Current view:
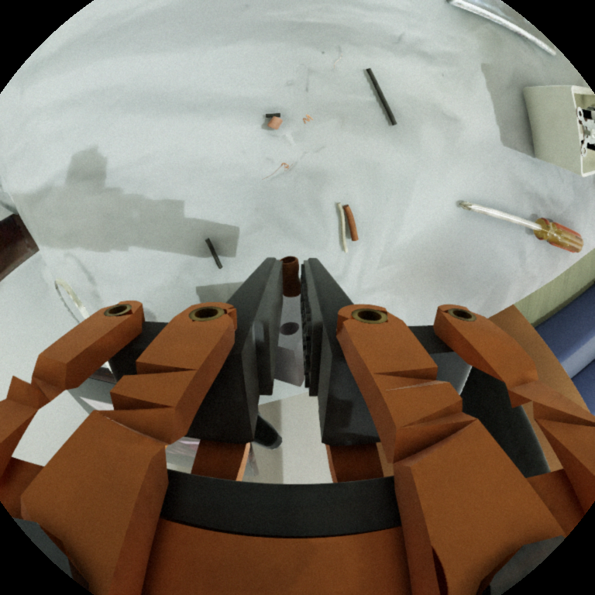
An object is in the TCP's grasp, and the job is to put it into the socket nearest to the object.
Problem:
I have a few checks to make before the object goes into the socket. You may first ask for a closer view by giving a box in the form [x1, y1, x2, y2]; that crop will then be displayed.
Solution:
[220, 210, 370, 360]
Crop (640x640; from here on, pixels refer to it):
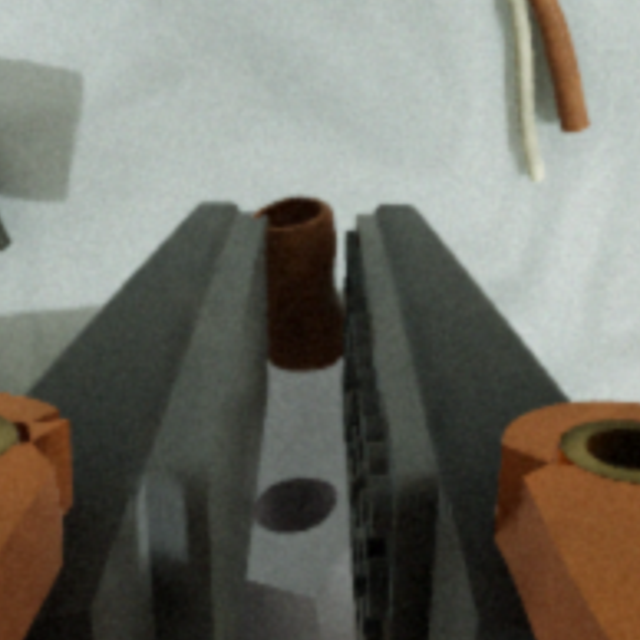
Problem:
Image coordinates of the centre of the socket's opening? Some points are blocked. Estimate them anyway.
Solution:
[295, 504]
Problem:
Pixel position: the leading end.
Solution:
[309, 355]
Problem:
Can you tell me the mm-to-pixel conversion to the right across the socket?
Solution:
8.0
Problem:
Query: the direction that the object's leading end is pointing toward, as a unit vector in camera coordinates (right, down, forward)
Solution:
[0.09, 0.81, 0.58]
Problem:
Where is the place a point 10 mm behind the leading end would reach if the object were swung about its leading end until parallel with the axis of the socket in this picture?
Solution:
[298, 276]
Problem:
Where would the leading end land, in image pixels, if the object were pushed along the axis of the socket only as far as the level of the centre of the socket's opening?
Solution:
[334, 523]
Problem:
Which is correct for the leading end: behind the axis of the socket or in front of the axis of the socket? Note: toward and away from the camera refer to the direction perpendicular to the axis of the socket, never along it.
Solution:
in front
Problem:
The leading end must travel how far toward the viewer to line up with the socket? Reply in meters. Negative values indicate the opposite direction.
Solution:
-0.0045
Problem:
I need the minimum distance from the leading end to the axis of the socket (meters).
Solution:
0.0062
